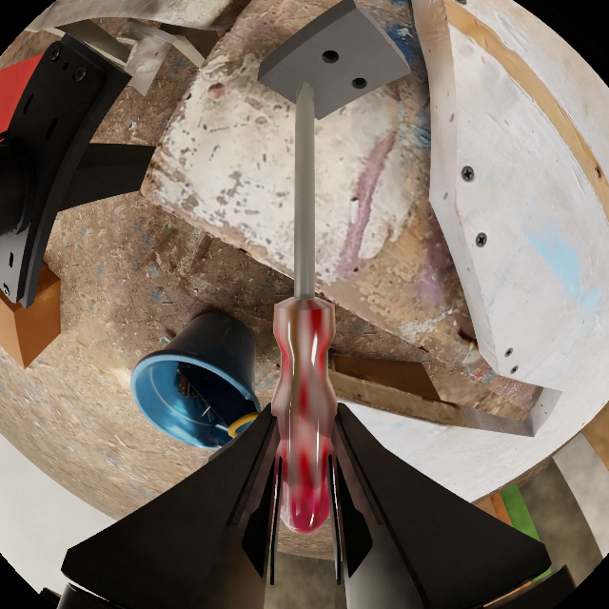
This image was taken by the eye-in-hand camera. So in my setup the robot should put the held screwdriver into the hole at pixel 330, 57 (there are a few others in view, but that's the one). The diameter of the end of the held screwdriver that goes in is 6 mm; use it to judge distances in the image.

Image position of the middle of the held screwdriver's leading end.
(304, 82)

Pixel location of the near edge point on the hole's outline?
(330, 50)

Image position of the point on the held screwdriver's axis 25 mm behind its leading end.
(304, 144)

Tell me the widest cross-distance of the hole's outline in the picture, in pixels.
17

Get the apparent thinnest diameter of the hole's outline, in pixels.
13

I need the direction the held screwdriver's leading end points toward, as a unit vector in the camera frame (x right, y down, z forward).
[0.00, -0.99, -0.14]

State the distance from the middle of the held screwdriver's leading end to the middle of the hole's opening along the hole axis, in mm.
20.4

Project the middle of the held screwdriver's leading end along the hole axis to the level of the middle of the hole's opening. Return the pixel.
(304, 54)

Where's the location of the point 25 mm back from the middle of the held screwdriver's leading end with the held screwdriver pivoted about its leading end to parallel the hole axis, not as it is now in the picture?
(305, 132)

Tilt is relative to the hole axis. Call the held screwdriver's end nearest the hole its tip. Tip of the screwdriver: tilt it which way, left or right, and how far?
2° to the left

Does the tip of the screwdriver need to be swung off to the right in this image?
No.

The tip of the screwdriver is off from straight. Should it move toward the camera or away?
away

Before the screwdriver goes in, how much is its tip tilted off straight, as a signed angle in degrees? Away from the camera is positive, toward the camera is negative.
-14°

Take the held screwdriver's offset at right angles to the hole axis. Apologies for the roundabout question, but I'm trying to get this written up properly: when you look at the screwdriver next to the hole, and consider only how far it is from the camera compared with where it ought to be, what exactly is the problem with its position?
It's too close to the camera

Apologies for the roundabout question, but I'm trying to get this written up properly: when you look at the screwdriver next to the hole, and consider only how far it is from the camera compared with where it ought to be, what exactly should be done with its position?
Move it farther from the camera
